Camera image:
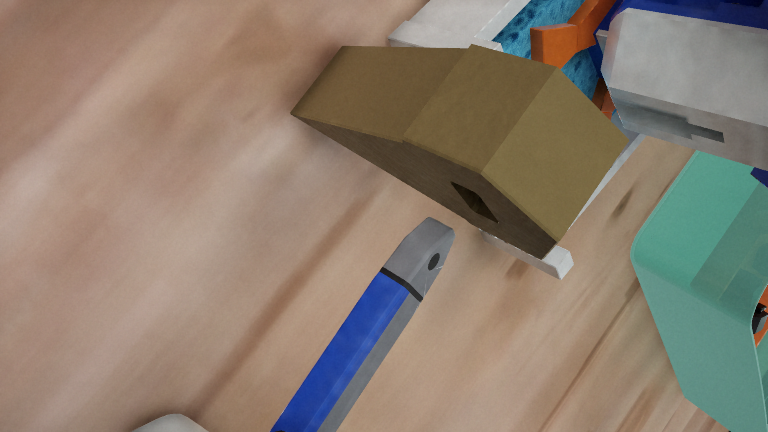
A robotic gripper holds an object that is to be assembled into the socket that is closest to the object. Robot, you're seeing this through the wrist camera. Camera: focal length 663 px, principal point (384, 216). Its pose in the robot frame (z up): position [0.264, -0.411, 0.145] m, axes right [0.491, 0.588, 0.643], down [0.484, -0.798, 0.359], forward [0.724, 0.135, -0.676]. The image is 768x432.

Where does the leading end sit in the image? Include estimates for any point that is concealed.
(442, 224)
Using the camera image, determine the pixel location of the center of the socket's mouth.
(474, 202)
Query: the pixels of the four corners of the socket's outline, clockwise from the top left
(447, 179), (477, 193), (500, 224), (472, 211)
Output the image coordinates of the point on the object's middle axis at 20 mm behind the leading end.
(389, 303)
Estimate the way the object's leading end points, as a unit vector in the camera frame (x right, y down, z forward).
[0.56, -0.81, 0.16]
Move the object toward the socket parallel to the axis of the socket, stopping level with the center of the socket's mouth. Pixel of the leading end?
(459, 201)
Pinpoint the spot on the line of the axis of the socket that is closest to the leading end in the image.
(457, 226)
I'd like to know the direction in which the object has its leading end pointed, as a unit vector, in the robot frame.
[-0.01, 1.00, -0.04]
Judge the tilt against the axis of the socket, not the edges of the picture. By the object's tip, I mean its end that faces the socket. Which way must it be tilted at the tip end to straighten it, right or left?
right
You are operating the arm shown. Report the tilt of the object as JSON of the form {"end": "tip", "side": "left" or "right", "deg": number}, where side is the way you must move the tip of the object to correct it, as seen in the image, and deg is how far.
{"end": "tip", "side": "right", "deg": 2}
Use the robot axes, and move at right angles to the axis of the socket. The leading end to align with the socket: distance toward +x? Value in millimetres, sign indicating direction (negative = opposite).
-3.8
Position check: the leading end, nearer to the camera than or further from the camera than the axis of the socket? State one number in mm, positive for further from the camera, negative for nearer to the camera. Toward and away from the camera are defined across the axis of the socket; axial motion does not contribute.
6.9
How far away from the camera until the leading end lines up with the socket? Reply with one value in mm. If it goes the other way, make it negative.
-6.9
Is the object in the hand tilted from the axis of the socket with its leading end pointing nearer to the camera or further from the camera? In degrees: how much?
1° further
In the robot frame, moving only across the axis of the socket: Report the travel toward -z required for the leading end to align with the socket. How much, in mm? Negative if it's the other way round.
-6.4
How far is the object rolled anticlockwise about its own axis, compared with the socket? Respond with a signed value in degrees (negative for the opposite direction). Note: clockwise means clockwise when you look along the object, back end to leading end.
-12
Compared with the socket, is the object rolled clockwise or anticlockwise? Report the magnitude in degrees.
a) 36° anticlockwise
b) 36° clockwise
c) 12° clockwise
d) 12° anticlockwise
c
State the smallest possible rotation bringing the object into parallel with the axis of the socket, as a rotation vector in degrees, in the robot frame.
[2, 0, 0]
